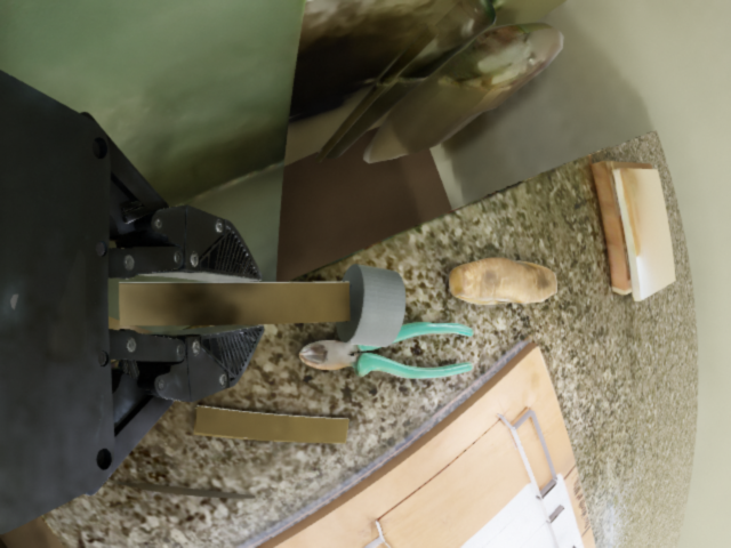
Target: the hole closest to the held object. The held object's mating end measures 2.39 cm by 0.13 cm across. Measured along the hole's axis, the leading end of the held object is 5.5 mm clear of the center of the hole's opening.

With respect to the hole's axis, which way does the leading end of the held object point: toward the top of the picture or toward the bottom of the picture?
up

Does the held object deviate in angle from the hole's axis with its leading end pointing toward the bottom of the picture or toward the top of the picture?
up

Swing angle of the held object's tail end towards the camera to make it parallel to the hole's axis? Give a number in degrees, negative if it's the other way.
0

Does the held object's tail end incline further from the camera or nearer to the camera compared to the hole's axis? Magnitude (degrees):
0 deg

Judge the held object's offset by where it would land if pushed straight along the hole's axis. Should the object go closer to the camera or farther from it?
Farther

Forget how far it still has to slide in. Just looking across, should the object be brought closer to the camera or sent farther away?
farther away

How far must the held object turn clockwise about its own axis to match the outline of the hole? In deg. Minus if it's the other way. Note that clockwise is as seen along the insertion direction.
0

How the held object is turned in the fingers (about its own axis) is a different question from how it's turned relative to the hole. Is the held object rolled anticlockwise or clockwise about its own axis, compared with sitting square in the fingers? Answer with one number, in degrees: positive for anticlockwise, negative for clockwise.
-1
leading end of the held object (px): [349, 301]
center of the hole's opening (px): [348, 303]
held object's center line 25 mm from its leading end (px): [309, 302]
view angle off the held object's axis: 70 deg
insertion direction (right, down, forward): [0.92, 0.16, 0.36]
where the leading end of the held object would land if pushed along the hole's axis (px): [358, 302]
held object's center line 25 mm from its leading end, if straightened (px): [309, 295]
